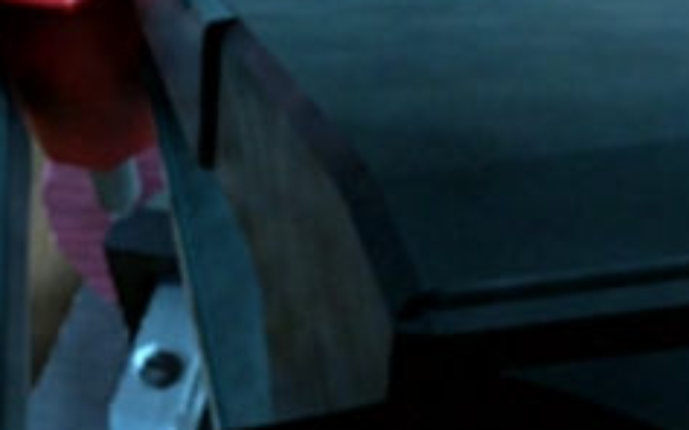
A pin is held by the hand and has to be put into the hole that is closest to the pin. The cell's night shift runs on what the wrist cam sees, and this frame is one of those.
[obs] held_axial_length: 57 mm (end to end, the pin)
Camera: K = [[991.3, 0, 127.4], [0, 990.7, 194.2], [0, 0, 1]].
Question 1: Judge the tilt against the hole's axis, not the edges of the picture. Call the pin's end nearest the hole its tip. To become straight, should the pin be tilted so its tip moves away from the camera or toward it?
It should be tilted so its tip moves toward the camera.
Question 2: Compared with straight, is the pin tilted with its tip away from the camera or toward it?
It's tilted with its tip away from the camera.
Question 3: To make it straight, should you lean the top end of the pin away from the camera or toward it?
away
